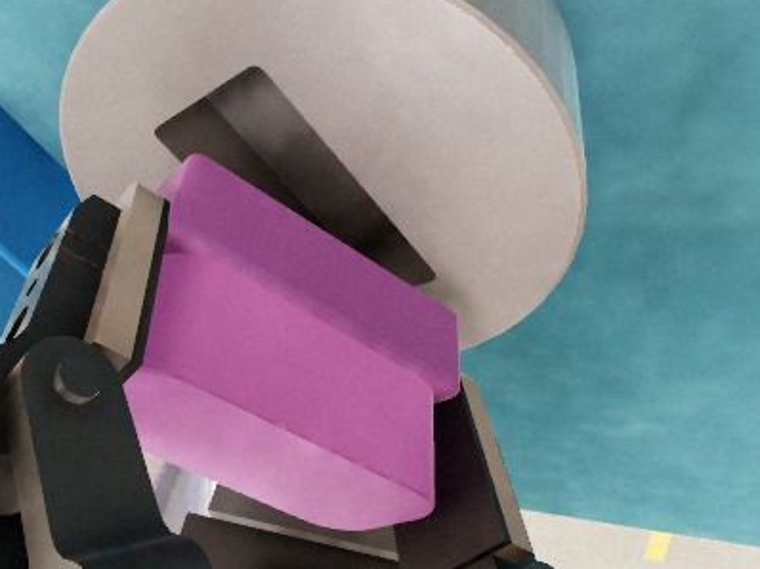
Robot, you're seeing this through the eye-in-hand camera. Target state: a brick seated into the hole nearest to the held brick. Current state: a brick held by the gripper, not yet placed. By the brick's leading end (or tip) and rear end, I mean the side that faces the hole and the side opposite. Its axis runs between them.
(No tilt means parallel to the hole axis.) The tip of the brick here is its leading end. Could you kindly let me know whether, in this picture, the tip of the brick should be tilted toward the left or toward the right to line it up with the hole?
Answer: The tip should be tilted toward the right.
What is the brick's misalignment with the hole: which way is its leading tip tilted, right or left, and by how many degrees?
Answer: Left, 8 degrees
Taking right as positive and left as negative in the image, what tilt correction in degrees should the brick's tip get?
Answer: 8°
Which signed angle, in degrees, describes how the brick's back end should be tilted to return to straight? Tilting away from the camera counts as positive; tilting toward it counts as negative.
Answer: -3°
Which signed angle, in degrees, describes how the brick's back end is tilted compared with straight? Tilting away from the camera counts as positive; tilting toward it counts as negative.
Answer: +3°
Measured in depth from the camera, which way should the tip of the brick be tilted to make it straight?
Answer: Away from the camera
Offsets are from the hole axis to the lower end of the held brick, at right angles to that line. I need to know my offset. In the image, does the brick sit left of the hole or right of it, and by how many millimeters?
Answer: Right of it, 3.0 mm
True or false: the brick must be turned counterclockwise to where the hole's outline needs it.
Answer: False
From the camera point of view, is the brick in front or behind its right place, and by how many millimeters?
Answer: In front, 1.3 mm
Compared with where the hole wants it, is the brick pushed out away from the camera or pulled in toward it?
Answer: Pulled in
